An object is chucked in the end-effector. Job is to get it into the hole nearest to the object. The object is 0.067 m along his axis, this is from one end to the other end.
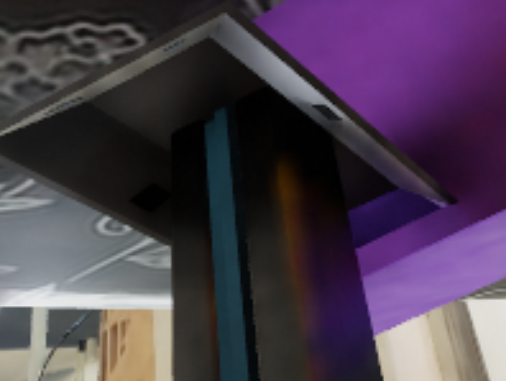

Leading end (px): [352, 226]
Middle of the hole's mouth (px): [350, 226]
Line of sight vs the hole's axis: 37°
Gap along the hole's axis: 2 mm
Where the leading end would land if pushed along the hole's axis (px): [357, 228]
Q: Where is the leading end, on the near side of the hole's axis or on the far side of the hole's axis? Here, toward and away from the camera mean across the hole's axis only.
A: Near side
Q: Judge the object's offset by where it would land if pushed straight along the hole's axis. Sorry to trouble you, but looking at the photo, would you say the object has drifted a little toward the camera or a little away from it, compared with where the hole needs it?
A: toward
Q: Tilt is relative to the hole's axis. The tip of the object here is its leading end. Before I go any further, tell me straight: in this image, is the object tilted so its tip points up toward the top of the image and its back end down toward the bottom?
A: No
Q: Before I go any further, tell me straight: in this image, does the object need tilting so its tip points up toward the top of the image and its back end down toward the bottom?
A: Yes
